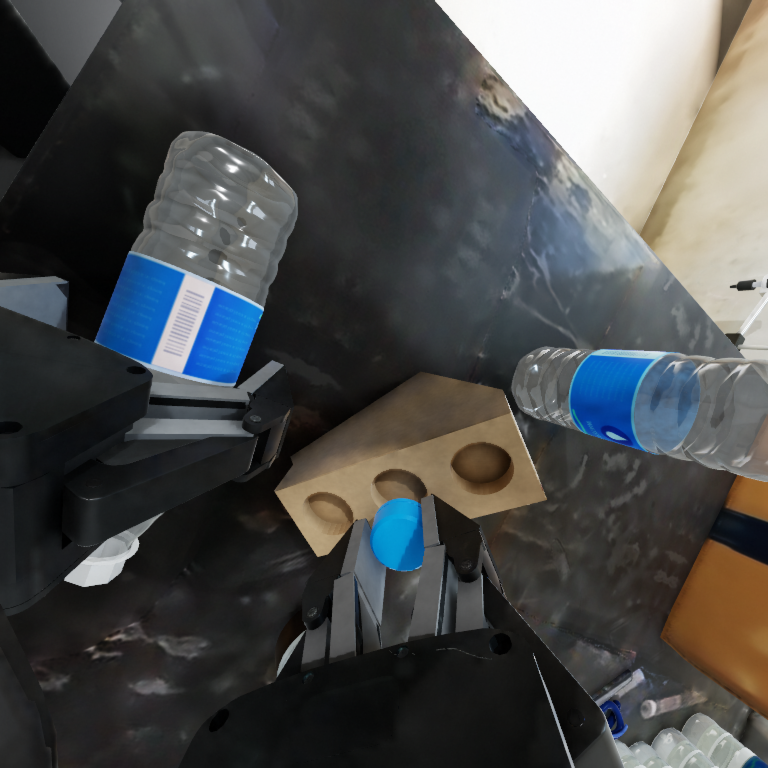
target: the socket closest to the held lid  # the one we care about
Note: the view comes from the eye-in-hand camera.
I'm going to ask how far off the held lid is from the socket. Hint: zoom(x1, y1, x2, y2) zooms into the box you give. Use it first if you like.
zoom(340, 410, 500, 570)
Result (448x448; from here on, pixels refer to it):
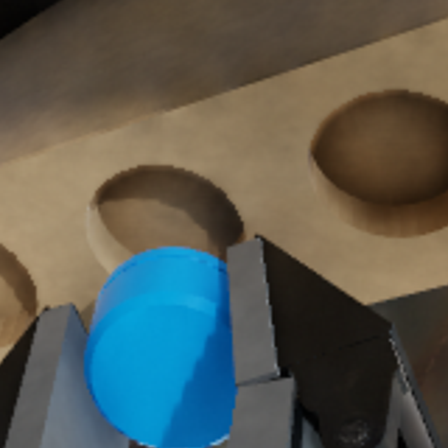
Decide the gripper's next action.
Swing the held lid's back end 2° left and 10° to the far side, pivoting on its leading end. Shift the held lid 5 mm left and 7 mm to the near side. Then slide it straight in.
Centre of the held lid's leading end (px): [177, 322]
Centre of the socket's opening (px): [164, 233]
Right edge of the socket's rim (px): [244, 251]
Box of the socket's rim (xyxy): [85, 165, 245, 298]
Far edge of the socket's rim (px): [152, 296]
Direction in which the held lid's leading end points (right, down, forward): [0.12, -0.19, 0.97]
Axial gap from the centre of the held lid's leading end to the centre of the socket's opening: 14 mm
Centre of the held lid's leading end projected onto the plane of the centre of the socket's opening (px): [186, 269]
